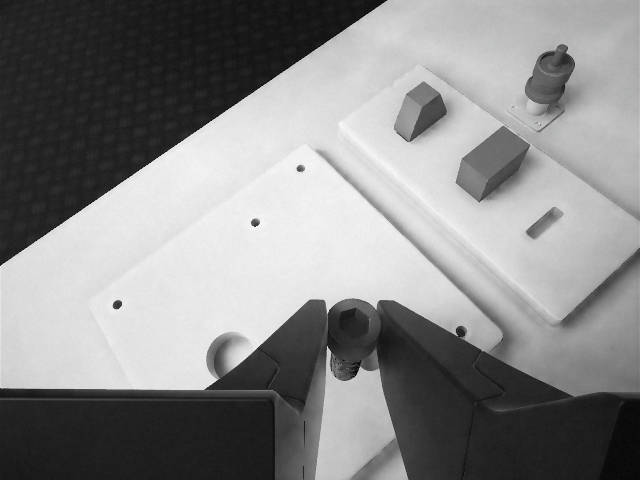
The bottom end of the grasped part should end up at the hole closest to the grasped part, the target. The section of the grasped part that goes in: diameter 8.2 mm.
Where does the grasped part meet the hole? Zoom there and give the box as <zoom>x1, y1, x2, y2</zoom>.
<zoom>300, 270, 460, 430</zoom>
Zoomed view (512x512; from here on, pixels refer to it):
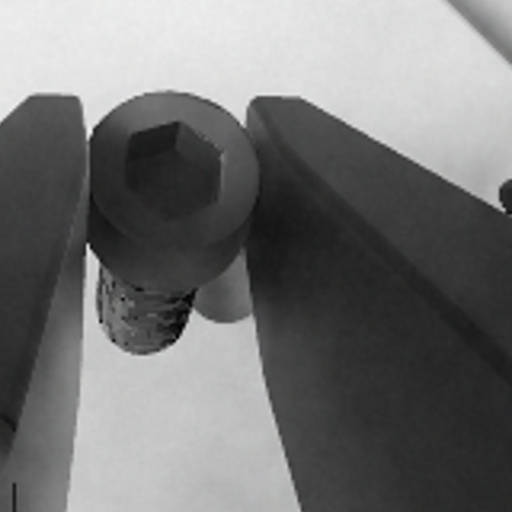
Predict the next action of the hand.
Swing the grasped part's back end 9.7 degrees left and 11.4 degrees down in the image, pivoting on its leading end. Shift the grasped part 7.0 mm right and 6.8 mm up in the image. Then guide it straight in.
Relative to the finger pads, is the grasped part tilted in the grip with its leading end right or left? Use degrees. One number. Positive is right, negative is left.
0.1
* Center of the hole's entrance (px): (226, 278)
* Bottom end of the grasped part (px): (141, 308)
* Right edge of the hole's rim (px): (268, 277)
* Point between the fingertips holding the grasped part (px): (157, 161)
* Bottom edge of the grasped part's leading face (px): (143, 355)
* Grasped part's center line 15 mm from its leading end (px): (157, 239)
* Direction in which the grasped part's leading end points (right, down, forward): [-0.04, 0.60, 0.80]
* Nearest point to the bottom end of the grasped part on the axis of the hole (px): (217, 228)
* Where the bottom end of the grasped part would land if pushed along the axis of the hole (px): (161, 347)
